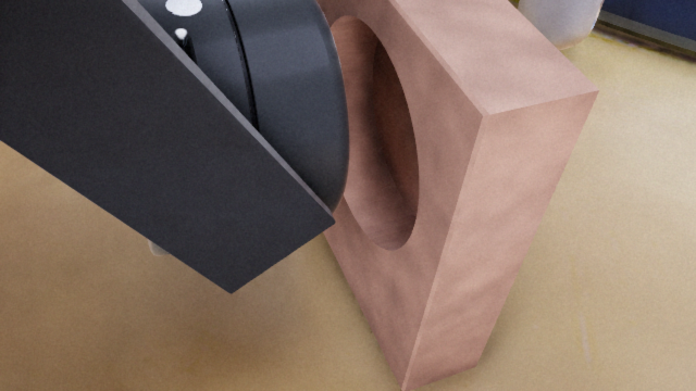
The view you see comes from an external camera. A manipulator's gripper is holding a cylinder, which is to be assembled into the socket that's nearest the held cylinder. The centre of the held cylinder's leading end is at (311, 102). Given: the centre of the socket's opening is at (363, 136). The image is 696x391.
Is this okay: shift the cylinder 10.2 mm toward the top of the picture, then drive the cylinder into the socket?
Not yet. That move goes the wrong way. Swing the cylinder's back end 3° toward the bottom of the picture, pivoting on its leading end. Shift the cylinder 10.2 mm toward the bottom of the picture. Then slide it straight in.
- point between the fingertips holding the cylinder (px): (238, 152)
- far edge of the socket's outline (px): (326, 140)
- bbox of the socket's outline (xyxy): [320, 15, 419, 250]
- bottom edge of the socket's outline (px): (386, 249)
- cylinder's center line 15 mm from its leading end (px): (247, 111)
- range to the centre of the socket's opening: 16.0 cm
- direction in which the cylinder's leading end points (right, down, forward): [0.93, -0.17, 0.32]
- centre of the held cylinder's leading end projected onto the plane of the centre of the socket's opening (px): (354, 94)
